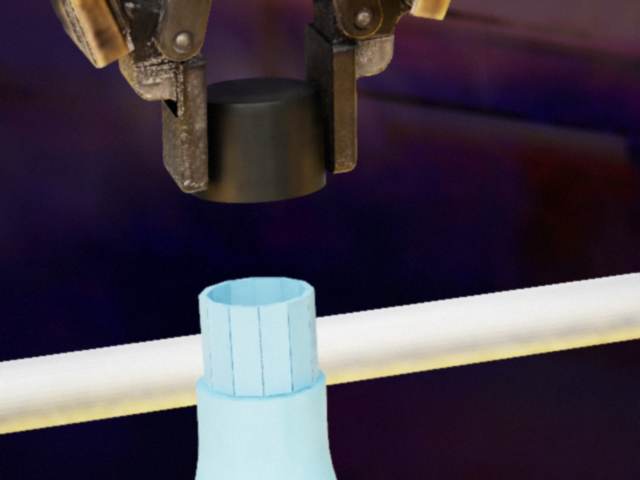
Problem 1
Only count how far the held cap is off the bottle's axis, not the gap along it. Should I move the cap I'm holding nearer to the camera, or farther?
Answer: I should move it nearer.
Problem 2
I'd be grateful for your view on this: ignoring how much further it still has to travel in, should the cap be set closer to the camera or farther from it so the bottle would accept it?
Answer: closer
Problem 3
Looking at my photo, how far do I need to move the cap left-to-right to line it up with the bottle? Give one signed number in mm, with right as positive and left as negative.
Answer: -2 mm
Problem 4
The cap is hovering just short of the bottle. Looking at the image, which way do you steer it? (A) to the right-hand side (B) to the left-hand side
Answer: B
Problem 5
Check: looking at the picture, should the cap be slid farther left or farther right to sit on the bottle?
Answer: Farther left
